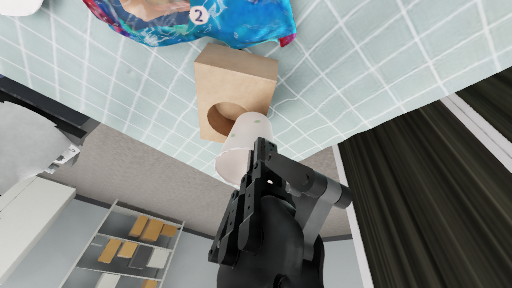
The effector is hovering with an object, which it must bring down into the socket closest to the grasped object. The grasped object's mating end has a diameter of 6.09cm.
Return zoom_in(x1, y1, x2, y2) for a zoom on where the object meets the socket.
zoom_in(180, 90, 350, 260)
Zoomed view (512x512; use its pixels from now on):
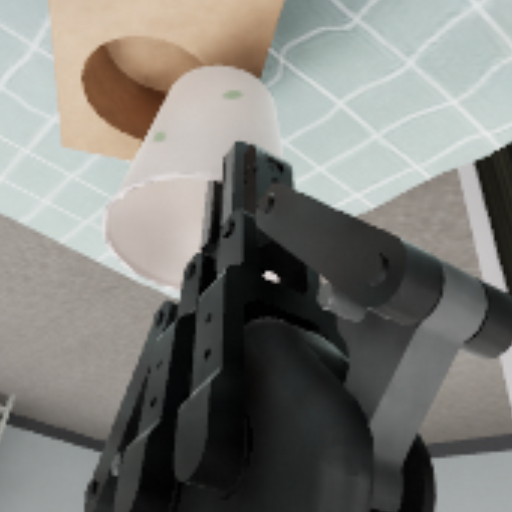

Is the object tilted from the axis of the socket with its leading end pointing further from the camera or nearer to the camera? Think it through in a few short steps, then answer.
If it were straight, the object would be seen about 44° from end-on
It's seen about 40° from end-on
Its rear end leans 44 - 40 = 4° nearer to the camera, so its leading end points further from the camera
Answer: Further
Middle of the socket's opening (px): [151, 94]
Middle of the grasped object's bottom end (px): [221, 109]
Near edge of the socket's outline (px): [160, 39]
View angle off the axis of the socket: 44°
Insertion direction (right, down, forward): [0.11, -0.75, 0.65]
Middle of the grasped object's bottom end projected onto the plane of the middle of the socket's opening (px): [221, 106]
